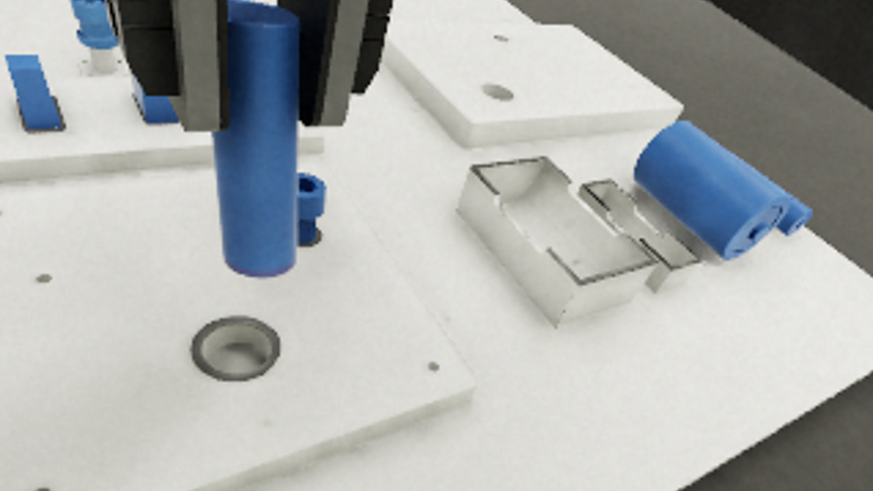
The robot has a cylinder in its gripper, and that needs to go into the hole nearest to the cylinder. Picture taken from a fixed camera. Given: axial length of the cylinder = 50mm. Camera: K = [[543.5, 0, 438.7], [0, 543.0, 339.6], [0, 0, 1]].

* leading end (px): (260, 259)
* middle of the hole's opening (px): (237, 347)
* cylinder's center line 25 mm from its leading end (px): (257, 154)
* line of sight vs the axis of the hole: 39°
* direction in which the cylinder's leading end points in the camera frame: [-0.19, 0.74, 0.64]
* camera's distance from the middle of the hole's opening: 14.8 cm
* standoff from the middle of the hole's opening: 25 mm
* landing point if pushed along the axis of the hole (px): (262, 332)
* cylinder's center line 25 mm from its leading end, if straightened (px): (258, 163)

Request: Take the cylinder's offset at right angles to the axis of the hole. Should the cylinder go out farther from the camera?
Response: No

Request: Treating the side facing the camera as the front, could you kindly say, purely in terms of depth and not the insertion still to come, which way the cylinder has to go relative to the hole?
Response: Toward the front

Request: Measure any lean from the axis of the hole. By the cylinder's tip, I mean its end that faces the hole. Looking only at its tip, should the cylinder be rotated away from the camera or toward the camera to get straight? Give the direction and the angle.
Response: Away from the camera, 8°

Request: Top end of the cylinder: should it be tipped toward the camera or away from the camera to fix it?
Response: toward
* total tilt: 8°
